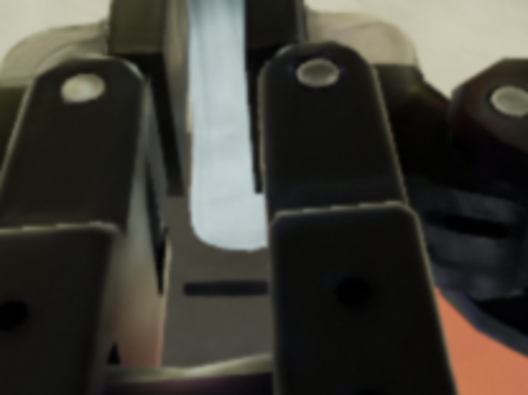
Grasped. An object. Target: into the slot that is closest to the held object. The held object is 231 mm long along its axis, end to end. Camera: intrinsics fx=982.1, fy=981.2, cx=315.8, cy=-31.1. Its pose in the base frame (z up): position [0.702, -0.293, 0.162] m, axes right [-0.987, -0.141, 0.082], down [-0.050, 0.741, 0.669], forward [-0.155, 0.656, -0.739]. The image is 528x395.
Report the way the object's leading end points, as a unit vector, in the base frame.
[-0.16, 0.98, -0.08]
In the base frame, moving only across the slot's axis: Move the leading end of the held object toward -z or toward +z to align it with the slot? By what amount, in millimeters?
8 mm -z
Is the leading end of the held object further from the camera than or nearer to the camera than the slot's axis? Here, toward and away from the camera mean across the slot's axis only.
nearer
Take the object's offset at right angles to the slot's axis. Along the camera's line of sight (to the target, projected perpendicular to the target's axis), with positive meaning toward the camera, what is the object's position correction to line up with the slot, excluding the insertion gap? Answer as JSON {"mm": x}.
{"mm": -7}
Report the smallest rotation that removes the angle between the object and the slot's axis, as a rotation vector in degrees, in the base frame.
[4, 0, -9]
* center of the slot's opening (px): (230, 288)
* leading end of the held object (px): (249, 244)
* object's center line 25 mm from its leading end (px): (241, 178)
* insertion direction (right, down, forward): [-0.14, 0.74, 0.66]
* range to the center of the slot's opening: 23.4 cm
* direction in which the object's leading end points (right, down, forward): [0.01, 0.69, 0.73]
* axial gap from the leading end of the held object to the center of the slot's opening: 30 mm
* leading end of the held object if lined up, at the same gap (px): (242, 211)
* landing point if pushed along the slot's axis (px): (236, 320)
